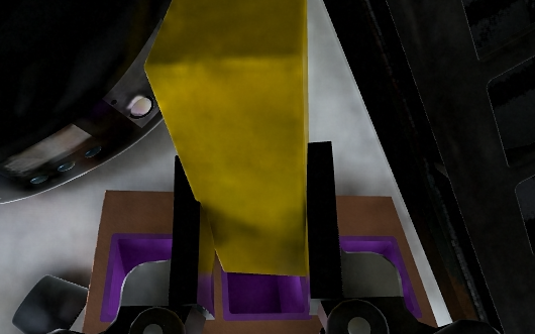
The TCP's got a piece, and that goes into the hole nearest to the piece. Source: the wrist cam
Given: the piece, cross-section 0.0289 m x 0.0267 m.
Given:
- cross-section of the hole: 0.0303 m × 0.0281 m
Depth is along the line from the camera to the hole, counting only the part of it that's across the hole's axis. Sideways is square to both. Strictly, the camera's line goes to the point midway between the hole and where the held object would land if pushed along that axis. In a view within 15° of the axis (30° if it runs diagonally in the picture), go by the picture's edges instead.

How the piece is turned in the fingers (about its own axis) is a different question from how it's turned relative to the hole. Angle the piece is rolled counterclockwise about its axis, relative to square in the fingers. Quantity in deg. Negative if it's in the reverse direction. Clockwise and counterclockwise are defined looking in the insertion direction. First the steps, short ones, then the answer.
Across its leading end, its midline runs from [229, 234] to [308, 237]
Square in the fingers, that would run from [228, 237] to [308, 233]
So it's rolled about 6° clockwise
Answer: -6

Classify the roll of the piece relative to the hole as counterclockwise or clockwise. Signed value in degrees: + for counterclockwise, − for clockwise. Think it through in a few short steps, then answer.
Across its leading end, its midline runs from [229, 234] to [308, 237]
Matched to the hole, that would run from [228, 240] to [308, 230]
So it's rolled about 11° clockwise
Answer: -11

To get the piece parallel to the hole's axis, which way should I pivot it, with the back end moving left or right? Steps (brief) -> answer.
Leading end at [268, 235]
50 mm back along its center line: [249, 126]
If it were straight, that would be at [307, 127]
The difference has a component of 54.1 px left
At about 4.23 px/mm, that's 54.1 / 4.23 = 12.8 mm
Its back end leans asin(12.8 / 50) = 15° that way, so its leading end points right
Answer: Right

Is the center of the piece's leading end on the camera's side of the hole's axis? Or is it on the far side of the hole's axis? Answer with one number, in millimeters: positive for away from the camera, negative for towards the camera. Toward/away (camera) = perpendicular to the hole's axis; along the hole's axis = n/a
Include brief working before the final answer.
Leading end at [268, 235], hole at [263, 274]
Gap along the axis ≈ 26.8 mm
Pushed straight in, it lands at [255, 270]
Its miss has a component of 0.5 px away from the camera
Scale that way ≈ 2.33 px/mm
Offset = 0.5 / 2.33 = 0.2 mm
Answer: 0.2

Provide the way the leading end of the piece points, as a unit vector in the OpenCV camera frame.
[0.17, 0.61, 0.78]

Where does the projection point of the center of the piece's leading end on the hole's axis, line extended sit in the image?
[277, 239]
